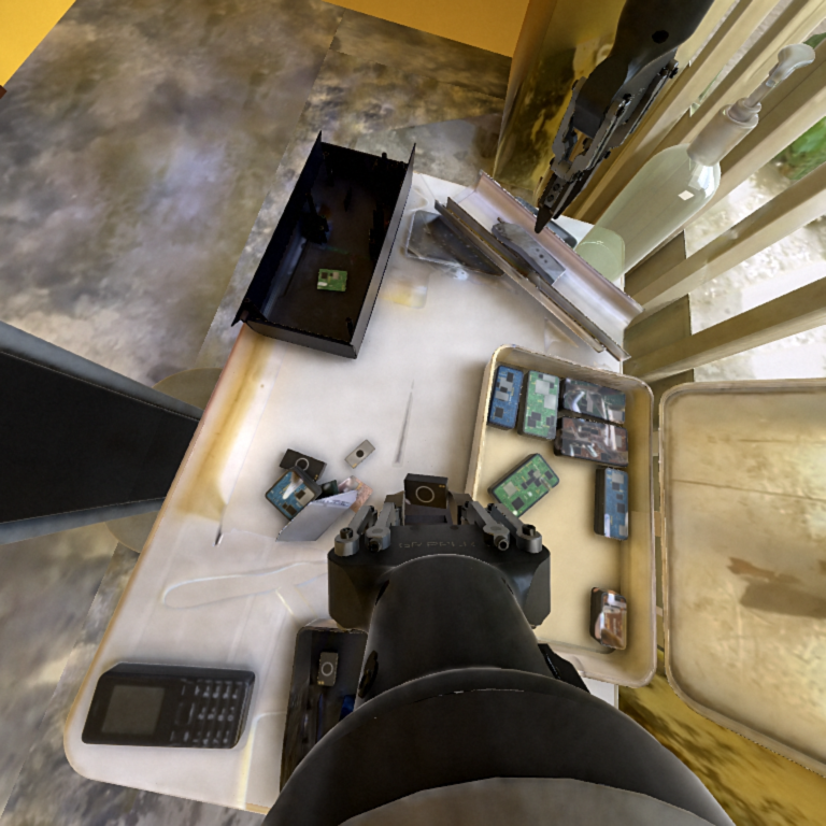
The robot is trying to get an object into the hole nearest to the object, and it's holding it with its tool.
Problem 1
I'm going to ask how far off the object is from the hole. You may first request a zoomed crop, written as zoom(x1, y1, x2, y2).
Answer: zoom(380, 450, 490, 560)
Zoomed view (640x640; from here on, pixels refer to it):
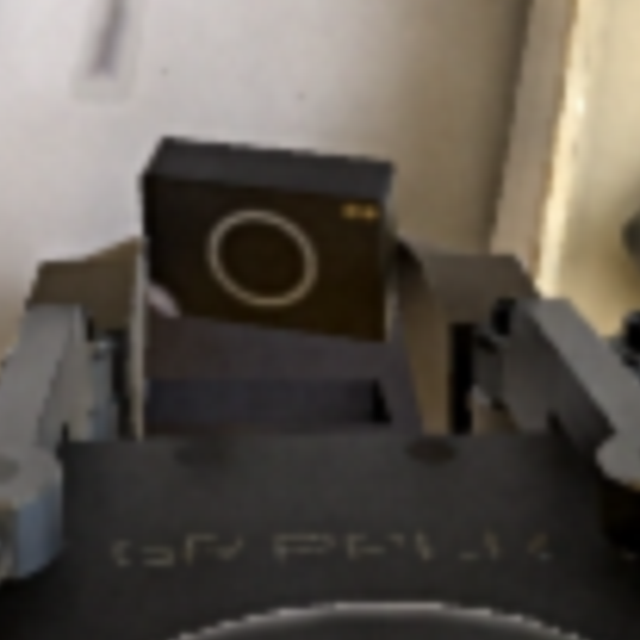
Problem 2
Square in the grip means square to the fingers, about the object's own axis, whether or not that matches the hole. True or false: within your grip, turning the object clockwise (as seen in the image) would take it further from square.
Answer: True
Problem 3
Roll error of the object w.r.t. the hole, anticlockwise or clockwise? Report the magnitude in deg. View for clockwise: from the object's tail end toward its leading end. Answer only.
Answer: 19° clockwise
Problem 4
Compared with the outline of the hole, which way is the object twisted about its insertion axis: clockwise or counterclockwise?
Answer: It's twisted clockwise.
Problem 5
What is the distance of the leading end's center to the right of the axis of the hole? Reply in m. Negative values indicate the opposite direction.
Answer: 0.000
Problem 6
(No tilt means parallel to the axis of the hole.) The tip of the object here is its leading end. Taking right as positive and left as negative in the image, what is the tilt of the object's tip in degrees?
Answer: 5°
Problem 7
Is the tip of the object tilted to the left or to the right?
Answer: The tip is tilted to the right.
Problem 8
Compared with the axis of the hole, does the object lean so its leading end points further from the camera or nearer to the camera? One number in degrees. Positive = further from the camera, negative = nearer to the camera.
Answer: 8
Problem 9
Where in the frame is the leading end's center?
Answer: (272, 305)
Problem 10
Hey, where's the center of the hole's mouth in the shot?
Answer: (265, 401)
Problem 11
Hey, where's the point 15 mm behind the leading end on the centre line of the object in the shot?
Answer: (269, 219)
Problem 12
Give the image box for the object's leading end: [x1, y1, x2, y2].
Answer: [146, 268, 398, 345]
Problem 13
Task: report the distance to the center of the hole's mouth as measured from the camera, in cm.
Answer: 25.1 cm
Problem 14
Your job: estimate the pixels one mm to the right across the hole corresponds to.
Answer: 6.6
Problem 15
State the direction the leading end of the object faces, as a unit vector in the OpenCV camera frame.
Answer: [0.05, 0.95, 0.32]
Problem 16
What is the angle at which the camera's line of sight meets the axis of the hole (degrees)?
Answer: 57
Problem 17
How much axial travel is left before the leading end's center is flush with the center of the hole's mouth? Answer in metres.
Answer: 0.016 m
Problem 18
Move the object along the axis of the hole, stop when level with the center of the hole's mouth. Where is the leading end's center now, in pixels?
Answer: (266, 402)
